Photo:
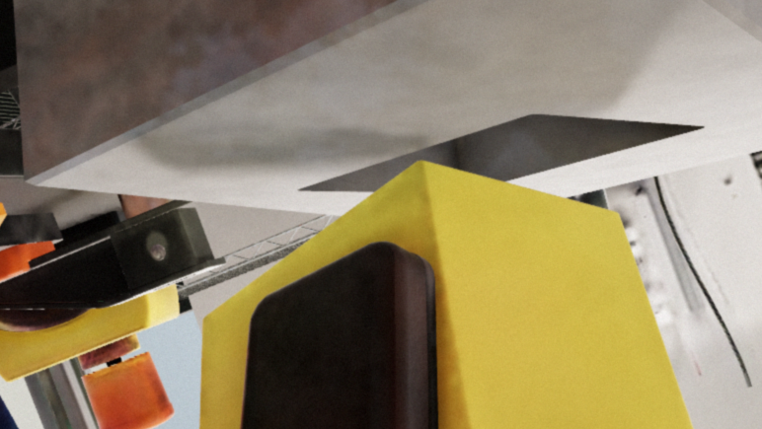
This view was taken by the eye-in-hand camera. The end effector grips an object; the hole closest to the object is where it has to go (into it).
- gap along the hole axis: 14.8 mm
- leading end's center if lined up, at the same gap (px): (503, 264)
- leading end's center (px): (401, 267)
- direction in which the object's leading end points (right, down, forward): [-0.11, -0.81, 0.58]
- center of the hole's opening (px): (490, 160)
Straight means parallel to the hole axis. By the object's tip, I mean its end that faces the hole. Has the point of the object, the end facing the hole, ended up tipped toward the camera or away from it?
Away from it
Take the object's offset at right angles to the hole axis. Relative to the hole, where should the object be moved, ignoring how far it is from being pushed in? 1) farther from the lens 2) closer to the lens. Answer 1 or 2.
1
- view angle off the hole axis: 76.7 deg
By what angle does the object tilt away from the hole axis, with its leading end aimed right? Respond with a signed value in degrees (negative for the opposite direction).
-4.1
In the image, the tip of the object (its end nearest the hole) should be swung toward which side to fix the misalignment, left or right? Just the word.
right
